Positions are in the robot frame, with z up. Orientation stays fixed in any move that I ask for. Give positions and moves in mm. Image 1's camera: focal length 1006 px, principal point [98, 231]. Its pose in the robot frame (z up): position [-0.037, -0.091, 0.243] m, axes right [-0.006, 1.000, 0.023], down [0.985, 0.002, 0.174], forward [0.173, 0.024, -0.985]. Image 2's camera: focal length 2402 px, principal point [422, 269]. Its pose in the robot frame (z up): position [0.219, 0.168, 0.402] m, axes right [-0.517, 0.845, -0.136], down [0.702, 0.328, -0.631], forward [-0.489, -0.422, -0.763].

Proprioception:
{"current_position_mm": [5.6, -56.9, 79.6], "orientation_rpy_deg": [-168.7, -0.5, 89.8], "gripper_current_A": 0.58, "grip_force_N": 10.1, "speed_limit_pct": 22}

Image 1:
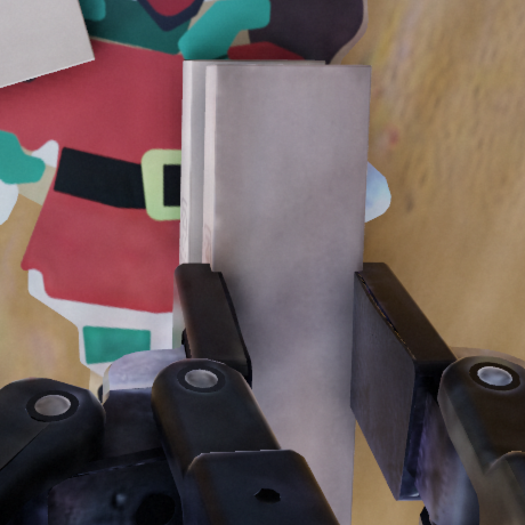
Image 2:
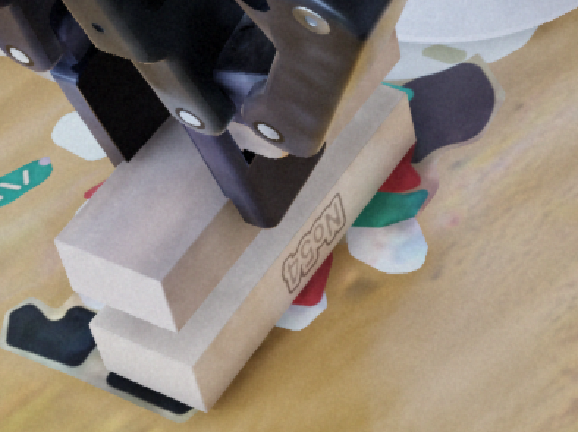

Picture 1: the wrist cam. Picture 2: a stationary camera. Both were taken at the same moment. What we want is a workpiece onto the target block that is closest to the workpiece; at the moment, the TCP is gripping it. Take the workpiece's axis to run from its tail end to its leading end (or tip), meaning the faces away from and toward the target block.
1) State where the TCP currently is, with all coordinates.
[5.6, -56.9, 79.6]
